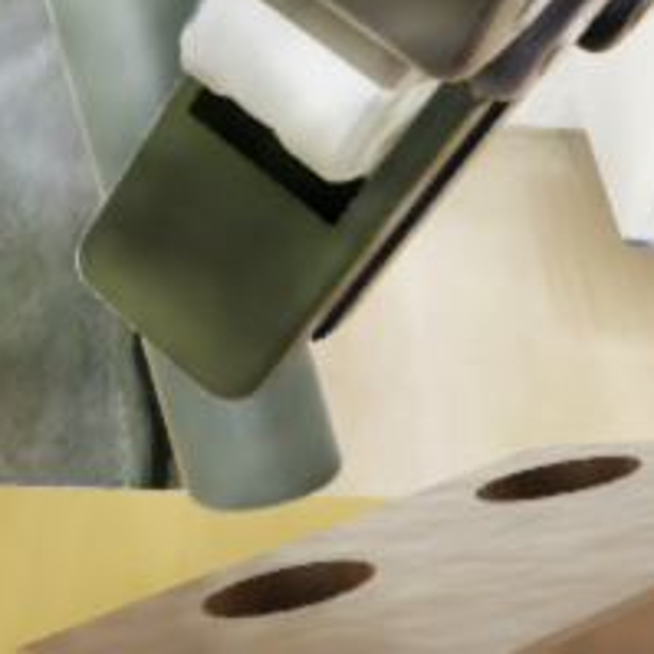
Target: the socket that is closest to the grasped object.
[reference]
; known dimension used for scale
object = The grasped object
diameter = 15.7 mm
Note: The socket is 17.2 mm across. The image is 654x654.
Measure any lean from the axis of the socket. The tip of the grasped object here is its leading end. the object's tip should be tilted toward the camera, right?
yes
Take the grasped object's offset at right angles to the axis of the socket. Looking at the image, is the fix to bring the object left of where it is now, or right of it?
The fix is to bring it left.
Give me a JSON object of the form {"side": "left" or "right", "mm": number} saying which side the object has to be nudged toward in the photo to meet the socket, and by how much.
{"side": "left", "mm": 1.0}
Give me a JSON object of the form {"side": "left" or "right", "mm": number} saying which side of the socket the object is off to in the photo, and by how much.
{"side": "right", "mm": 1.0}
